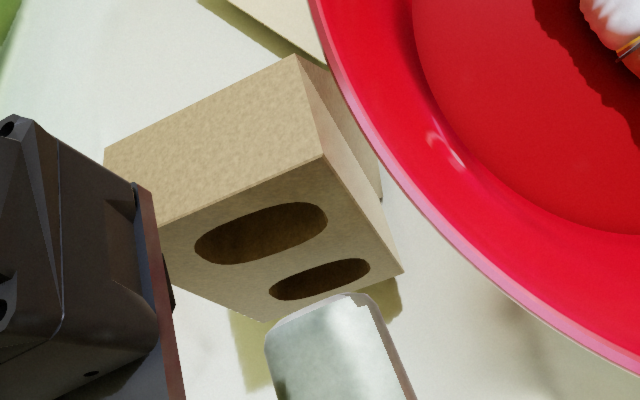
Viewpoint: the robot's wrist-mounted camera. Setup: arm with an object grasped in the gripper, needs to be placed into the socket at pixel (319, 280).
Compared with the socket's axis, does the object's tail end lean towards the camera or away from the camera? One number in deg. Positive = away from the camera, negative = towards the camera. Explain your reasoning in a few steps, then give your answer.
If it were straight, the object would be seen about 71° from end-on
It's seen about 79° from end-on
Its tail end leans 79 - 71 = 8° away from the camera, so its leading end points towards the camera
=> 8
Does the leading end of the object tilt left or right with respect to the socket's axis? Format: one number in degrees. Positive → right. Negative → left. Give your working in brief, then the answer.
Leading end at (314, 308)
30 mm back along its center line: (343, 389)
If it were straight, that would be at (332, 391)
The difference has a component of 11.4 px right
At about 2.86 px/mm, that's 11.4 / 2.86 = 4.0 mm
Its tail end leans asin(4.0 / 30) = 8° that way, so its leading end points left
=> -8
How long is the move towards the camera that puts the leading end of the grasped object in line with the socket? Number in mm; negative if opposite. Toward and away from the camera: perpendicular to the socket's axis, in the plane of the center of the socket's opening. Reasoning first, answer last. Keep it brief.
Leading end at (314, 308), socket at (319, 280)
Gap along the axis ≈ 18.8 mm
Pushed straight in, it lands at (304, 264)
Its miss has a component of 18.8 px towards the camera
Scale that way ≈ 0.94 px/mm
Offset = 18.8 / 0.94 = 20.0 mm
=> -20.0
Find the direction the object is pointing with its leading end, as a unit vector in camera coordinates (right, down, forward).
[-0.35, -0.84, 0.41]
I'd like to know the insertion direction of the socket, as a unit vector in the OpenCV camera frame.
[-0.21, -0.82, 0.54]
